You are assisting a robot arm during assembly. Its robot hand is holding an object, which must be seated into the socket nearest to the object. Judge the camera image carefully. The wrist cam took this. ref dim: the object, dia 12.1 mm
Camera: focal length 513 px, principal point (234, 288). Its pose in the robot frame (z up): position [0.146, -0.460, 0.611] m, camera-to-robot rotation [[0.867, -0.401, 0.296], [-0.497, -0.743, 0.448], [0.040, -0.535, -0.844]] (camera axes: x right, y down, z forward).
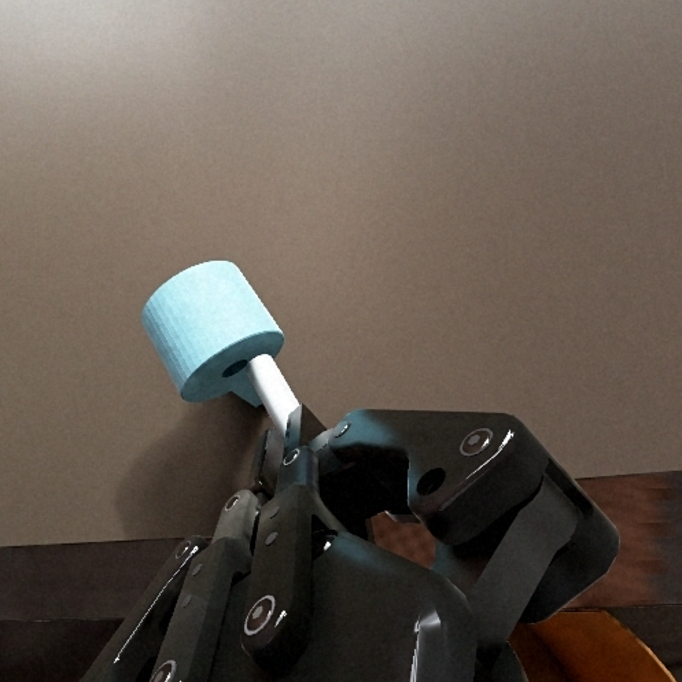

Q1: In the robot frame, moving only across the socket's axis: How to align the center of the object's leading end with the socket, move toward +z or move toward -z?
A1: -z
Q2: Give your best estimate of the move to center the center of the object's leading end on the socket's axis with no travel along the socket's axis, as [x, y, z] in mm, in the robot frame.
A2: [-7.1, 0.0, -10.1]
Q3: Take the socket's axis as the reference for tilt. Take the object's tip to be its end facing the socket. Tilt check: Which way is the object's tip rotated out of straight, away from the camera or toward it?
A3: The tip is rotated 11° away from the camera.
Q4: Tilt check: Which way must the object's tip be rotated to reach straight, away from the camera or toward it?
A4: The tip must be rotated 11° toward the camera.
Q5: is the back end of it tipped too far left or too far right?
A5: left
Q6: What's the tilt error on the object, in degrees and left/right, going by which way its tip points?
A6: 3° right
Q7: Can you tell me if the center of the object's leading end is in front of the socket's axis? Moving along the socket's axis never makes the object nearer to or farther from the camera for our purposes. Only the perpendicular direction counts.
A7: yes
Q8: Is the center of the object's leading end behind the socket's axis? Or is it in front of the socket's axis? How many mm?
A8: in front, 7.9 mm
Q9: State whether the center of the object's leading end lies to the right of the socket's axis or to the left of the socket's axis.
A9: right
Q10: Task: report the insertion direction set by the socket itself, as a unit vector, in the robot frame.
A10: [0.00, 1.00, 0.00]
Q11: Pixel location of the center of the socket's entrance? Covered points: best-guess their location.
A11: (234, 368)
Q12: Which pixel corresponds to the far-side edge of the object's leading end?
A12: (261, 370)
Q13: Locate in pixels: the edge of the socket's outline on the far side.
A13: (237, 372)
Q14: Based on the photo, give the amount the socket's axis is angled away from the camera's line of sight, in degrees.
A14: 71°
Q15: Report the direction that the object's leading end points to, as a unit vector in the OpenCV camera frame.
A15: [-0.40, -0.68, 0.62]
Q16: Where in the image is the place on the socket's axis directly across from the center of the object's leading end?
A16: (242, 380)
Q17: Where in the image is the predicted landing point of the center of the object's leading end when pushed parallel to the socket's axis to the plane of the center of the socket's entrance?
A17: (250, 351)
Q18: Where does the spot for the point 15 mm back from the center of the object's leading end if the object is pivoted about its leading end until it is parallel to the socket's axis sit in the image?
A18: (277, 394)
